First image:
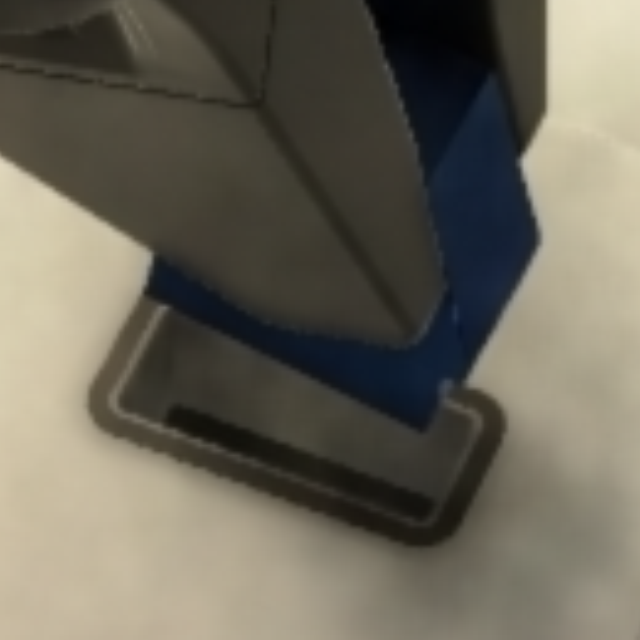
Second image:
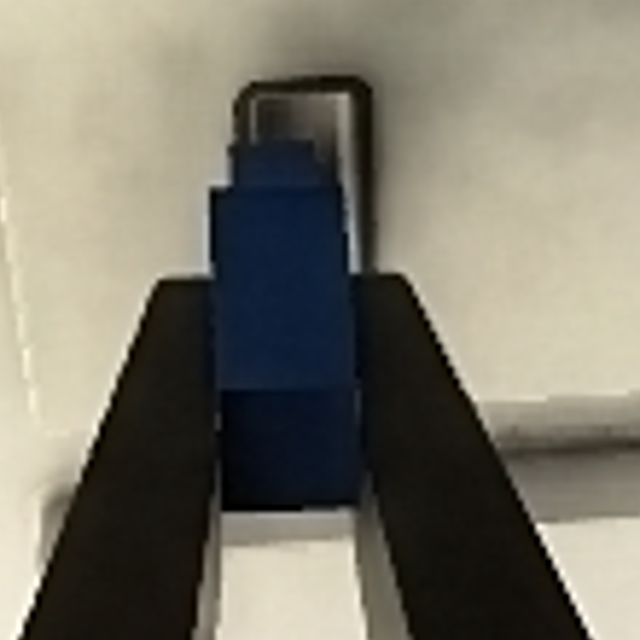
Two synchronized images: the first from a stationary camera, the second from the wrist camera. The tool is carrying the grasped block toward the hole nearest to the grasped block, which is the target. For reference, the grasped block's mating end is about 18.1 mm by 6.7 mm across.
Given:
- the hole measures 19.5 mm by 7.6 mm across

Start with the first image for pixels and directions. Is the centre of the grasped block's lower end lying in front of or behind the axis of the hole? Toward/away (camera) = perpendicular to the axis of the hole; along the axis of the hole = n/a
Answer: behind

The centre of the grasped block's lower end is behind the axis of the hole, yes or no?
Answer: yes

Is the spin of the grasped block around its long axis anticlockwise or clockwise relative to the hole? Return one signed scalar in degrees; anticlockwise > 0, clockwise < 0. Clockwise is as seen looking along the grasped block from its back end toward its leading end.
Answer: -2

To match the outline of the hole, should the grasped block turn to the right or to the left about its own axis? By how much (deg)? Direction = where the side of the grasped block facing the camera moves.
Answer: 2° right

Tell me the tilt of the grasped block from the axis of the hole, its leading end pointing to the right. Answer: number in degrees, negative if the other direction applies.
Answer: -9

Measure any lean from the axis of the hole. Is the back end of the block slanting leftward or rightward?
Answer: It slants rightward.

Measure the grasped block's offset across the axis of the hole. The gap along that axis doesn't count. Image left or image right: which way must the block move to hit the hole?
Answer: Image left

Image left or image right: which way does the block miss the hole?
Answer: Image right
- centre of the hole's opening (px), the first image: (296, 412)
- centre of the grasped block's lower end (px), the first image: (308, 320)
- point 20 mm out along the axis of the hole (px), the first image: (295, 223)
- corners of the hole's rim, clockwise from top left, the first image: (169, 304), (478, 419), (426, 522), (115, 406)
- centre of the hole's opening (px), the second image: (306, 195)
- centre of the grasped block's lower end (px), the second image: (274, 244)
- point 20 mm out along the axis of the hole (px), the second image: (329, 371)
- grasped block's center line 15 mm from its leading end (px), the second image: (281, 354)
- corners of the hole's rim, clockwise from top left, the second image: (255, 100), (350, 93), (354, 283), (265, 289)
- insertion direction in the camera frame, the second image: [-0.05, -0.47, 0.88]
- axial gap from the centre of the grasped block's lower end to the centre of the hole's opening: 5.2 mm
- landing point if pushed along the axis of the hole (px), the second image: (270, 203)
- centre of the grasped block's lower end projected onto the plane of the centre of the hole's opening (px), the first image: (309, 367)

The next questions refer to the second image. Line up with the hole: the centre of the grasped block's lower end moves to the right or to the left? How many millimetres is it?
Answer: 3.1 mm right

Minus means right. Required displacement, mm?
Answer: -3.1 mm
